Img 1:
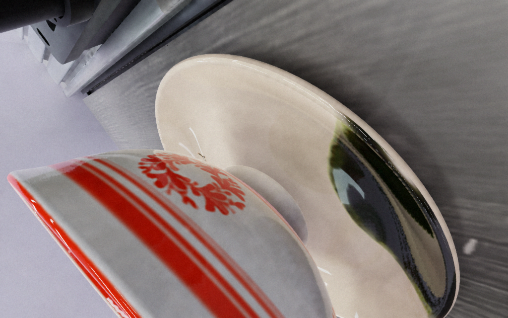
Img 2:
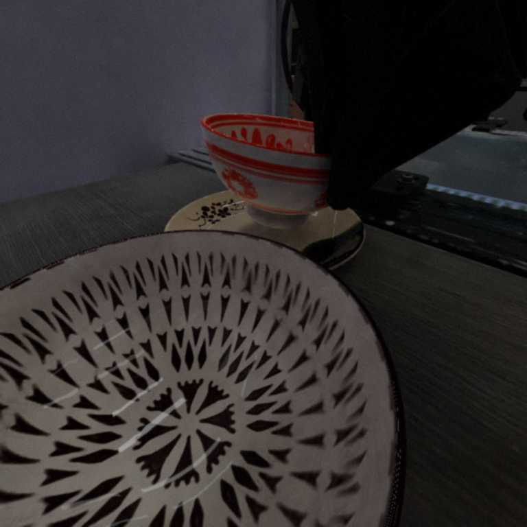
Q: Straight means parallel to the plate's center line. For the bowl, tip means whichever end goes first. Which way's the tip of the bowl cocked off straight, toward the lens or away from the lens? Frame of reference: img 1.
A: Away
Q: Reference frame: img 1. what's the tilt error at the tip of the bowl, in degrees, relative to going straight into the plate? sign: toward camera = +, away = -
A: -8°
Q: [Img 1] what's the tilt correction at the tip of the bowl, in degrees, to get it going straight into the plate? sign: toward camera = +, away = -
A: +8°
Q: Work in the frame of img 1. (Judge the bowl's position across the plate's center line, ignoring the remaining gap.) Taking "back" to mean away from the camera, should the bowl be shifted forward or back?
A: back
